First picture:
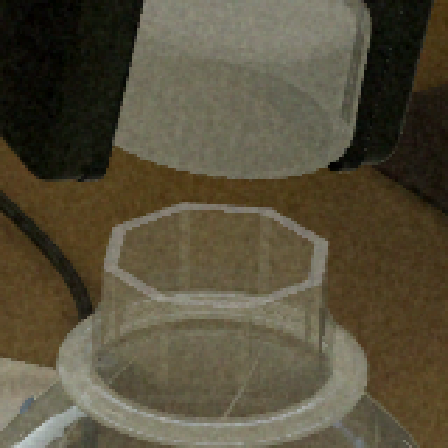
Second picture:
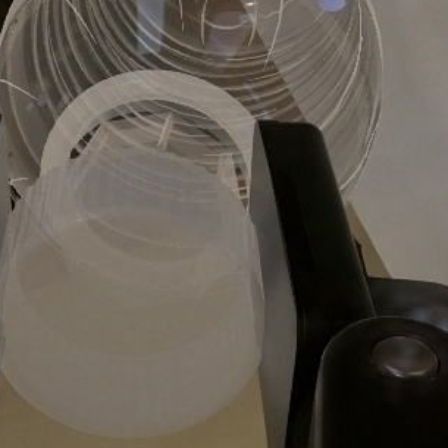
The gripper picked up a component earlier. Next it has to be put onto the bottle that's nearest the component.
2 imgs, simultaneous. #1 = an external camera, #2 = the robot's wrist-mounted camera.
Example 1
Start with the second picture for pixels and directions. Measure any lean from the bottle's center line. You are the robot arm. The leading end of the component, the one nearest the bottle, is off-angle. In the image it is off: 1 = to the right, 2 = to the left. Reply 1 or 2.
2
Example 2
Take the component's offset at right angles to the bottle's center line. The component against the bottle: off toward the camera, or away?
toward the camera
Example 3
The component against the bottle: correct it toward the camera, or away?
away
